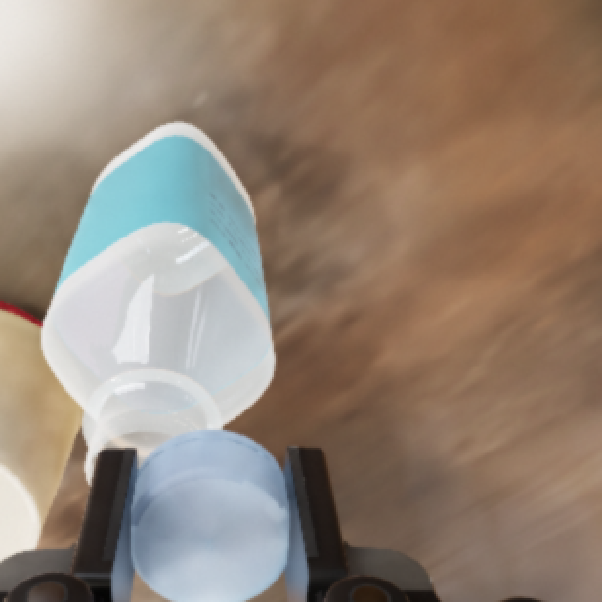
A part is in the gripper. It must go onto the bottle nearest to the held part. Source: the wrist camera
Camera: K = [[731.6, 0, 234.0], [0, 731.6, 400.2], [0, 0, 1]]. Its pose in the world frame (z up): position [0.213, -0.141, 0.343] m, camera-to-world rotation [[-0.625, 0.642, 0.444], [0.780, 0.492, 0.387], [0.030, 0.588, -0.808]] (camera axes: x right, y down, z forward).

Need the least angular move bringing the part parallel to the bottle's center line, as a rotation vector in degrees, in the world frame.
[-7, 10, 0]
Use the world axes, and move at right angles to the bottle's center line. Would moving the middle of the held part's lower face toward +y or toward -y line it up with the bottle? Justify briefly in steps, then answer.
Move to the right ≈ -12.8 mm, along [-0.56, 0.83, 0.00]
Move away from the viewer ≈ 4.8 mm, along [0.83, 0.56, 0.00]
y: -12.8 × 0.83 + 4.8 × 0.56 = -7.9 mm
Answer: -y
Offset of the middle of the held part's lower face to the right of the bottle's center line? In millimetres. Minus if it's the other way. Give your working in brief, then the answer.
Leading end at (209, 498), bottle at (148, 475)
Gap along the axis ≈ 11.3 mm
Pushed straight on, it lands at (209, 460)
Its miss has a component of 60.6 px to the right
Scale that way ≈ 4.73 px/mm
Offset = 60.6 / 4.73 = 12.8 mm
Answer: 12.8
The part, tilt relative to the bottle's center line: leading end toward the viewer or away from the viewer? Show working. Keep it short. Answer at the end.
If it were straight, the part would be seen about 44° from end-on
It's seen about 31° from end-on
Its rear end leans 44 - 31 = 13° toward the viewer, so its leading end points away from the viewer
Answer: Away
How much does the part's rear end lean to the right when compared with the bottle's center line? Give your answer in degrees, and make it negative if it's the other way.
-1
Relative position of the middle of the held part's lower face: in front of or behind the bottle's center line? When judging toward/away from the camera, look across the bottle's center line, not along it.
In front
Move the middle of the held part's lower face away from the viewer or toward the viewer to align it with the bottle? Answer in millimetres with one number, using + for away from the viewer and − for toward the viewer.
4.8
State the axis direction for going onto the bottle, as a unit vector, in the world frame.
[0.00, 0.00, -1.00]
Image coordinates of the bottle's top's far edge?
(147, 520)
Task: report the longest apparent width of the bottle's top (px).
126
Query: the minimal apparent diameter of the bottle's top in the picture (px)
93
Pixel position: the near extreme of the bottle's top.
(149, 425)
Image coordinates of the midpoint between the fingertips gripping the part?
(210, 488)
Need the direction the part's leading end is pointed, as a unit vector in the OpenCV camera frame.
[-0.04, -0.40, 0.92]
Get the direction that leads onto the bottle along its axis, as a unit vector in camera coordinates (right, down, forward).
[-0.03, -0.59, 0.81]
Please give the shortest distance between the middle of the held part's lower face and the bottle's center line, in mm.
13.7
